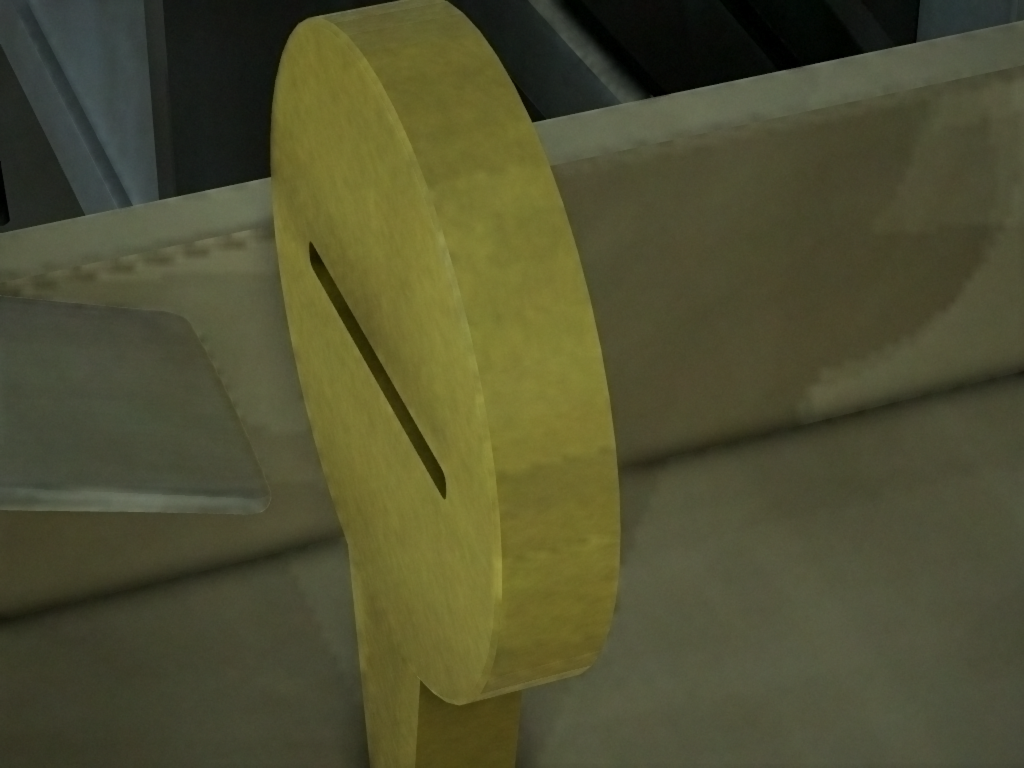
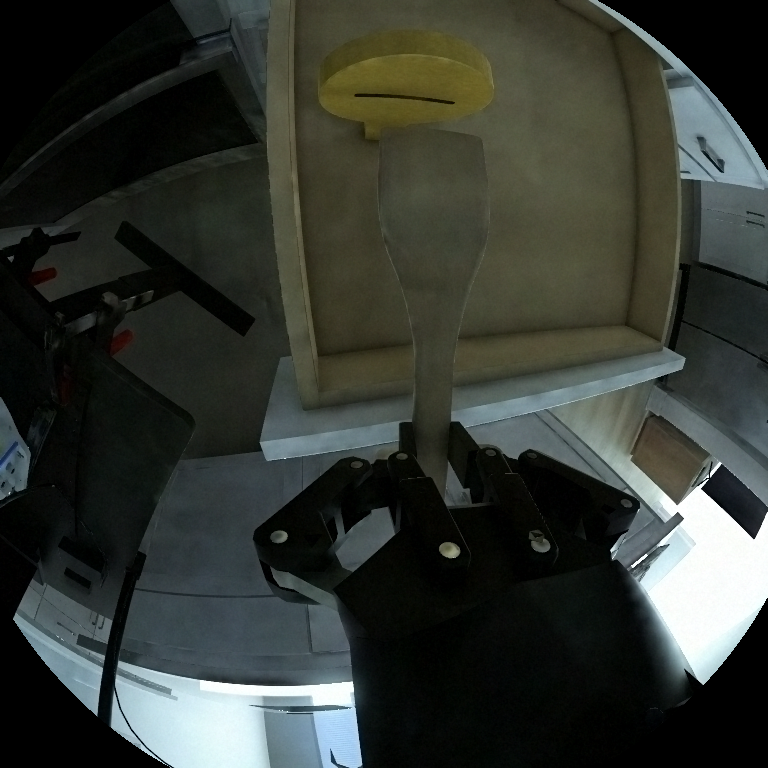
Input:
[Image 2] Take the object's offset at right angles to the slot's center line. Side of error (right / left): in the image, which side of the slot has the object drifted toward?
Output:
Right
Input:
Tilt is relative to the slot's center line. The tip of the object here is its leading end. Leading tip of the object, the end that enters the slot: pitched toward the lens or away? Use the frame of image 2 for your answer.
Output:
Away
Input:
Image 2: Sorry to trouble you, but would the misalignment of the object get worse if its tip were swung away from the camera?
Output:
Yes
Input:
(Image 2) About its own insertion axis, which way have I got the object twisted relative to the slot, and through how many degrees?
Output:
Counterclockwise, through 9.6 degrees.
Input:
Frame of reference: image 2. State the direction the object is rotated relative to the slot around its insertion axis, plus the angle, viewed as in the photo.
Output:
counterclockwise, 9.6°
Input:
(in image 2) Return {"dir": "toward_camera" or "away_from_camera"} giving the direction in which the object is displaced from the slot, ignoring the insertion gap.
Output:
{"dir": "toward_camera"}
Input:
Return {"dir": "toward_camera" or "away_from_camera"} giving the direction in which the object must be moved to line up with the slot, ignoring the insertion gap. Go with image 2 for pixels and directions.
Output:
{"dir": "away_from_camera"}
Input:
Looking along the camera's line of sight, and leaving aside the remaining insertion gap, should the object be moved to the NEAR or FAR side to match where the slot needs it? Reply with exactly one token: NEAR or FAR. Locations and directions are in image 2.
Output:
FAR
